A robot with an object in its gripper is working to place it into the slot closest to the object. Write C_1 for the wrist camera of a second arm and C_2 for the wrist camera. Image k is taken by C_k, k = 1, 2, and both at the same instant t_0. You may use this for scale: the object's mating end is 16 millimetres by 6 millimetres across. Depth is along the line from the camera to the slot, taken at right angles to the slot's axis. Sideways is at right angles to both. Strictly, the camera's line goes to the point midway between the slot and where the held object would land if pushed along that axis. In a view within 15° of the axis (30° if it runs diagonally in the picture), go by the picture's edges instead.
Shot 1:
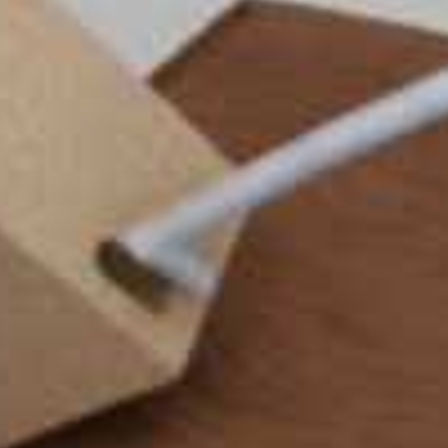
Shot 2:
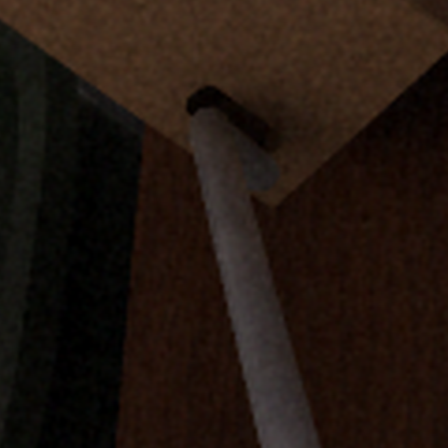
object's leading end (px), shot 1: (159, 266)
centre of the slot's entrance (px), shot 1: (133, 278)
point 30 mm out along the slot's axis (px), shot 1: (286, 216)
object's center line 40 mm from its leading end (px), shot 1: (389, 149)
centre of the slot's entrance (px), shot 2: (234, 123)
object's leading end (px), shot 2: (231, 143)
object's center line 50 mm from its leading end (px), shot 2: (279, 317)
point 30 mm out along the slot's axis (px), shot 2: (223, 244)
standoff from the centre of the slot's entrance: 5.4 mm
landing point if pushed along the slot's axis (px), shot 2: (233, 122)
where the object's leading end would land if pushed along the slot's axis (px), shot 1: (133, 277)
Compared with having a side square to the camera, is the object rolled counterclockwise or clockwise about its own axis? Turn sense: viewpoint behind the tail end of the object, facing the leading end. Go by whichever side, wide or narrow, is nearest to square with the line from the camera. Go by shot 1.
counterclockwise
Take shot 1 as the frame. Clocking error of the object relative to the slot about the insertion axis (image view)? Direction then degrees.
CW 5 deg
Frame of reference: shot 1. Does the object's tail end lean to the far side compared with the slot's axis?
yes
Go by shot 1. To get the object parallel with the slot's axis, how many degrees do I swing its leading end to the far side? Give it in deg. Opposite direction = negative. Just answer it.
12
